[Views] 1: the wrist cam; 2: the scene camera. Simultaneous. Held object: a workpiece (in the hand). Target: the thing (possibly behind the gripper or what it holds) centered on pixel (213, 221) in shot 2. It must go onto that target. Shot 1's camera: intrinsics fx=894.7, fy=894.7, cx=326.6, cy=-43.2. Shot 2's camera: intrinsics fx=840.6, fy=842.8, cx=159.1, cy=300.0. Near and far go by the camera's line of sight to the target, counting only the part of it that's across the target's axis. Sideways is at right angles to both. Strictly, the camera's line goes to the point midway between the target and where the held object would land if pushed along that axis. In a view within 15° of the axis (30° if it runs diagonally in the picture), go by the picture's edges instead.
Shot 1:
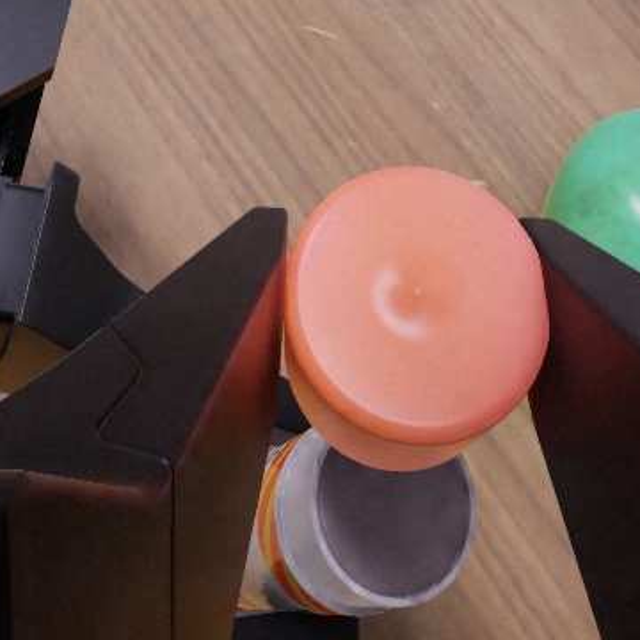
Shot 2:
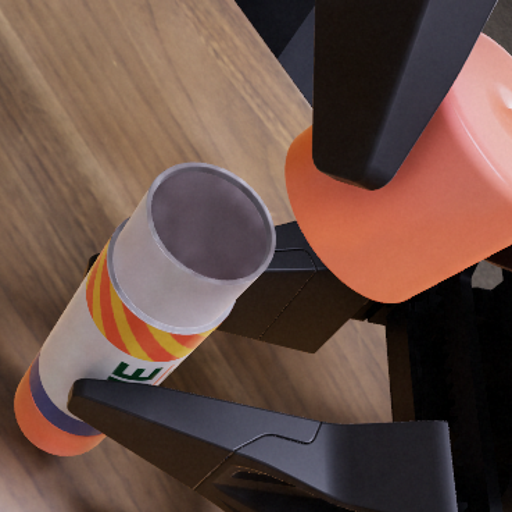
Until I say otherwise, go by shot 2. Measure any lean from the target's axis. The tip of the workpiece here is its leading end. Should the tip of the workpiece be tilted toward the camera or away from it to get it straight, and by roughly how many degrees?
Away from the camera, 9°
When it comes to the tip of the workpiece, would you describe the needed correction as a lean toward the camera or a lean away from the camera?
Away
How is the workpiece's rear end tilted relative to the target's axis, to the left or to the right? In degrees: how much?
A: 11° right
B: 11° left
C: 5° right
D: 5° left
A
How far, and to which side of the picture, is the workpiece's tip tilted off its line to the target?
11° to the left
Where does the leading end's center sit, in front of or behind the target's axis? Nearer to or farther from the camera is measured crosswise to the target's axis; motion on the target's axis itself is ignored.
In front
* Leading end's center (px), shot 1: [396, 343]
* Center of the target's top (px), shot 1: [395, 499]
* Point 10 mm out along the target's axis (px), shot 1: [420, 492]
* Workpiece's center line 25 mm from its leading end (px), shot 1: [418, 291]
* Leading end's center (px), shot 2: [356, 214]
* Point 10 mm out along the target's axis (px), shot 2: [238, 188]
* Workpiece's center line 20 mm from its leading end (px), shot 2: [477, 136]
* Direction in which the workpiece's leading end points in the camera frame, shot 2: [-0.58, 0.40, 0.71]
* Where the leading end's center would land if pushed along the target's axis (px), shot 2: [263, 303]
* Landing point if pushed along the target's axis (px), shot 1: [333, 385]
